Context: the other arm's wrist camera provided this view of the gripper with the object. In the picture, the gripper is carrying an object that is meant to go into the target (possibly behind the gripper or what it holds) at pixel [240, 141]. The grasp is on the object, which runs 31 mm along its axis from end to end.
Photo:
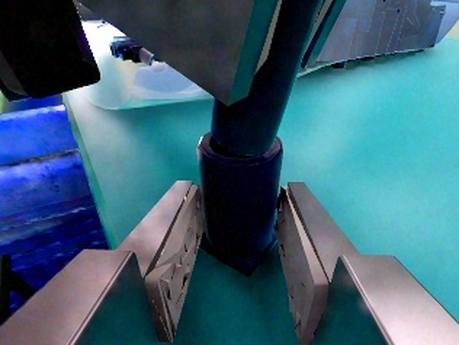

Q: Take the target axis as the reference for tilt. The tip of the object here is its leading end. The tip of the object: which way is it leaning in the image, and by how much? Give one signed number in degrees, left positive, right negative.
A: 10.3°
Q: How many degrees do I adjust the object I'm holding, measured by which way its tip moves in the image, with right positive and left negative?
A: 10.3°
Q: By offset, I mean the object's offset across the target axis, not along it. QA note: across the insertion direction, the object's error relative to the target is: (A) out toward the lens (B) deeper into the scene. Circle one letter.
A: A
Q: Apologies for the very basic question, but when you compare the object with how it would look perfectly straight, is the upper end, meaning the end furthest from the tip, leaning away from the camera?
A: No
